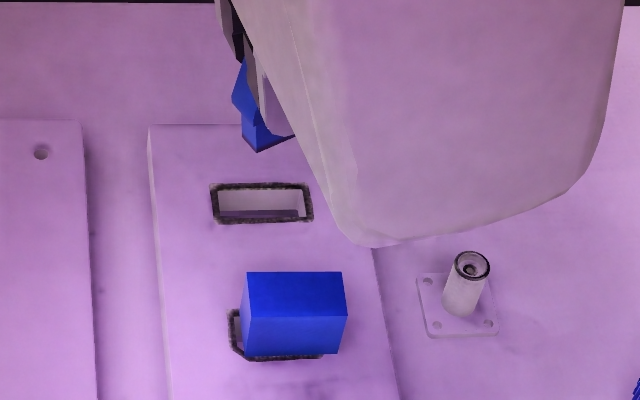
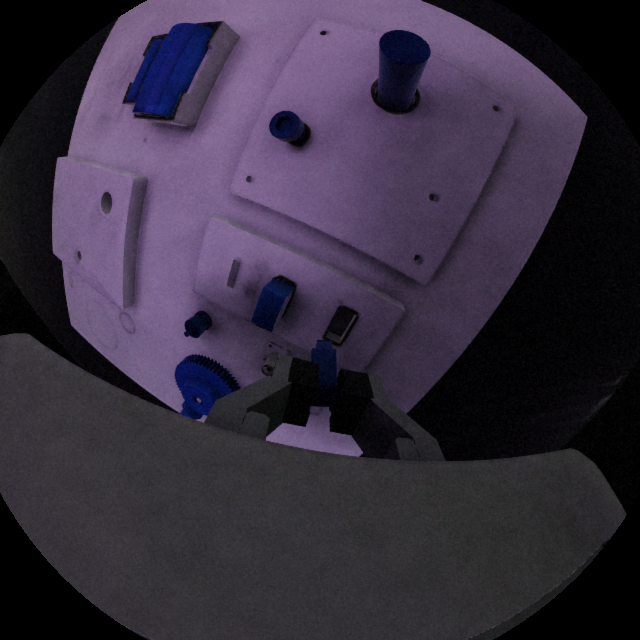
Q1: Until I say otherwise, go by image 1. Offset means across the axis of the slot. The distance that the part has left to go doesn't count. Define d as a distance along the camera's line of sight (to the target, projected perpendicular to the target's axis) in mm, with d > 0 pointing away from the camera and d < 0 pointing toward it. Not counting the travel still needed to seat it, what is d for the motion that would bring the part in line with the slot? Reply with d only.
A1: 3.0
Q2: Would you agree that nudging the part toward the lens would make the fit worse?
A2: Yes
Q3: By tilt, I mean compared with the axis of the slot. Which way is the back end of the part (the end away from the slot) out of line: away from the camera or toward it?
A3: Away from the camera
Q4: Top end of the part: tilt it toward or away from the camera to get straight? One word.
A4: toward
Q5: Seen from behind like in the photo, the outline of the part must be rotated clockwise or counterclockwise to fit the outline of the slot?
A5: clockwise
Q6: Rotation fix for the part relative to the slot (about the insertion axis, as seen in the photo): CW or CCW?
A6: CW
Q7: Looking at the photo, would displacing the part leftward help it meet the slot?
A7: Yes
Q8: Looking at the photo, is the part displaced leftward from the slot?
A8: No
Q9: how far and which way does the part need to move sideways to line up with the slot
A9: 1.9 mm left
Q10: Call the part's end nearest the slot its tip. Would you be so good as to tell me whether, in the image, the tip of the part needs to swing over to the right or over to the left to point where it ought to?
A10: It needs to swing 9.6° over to the left.
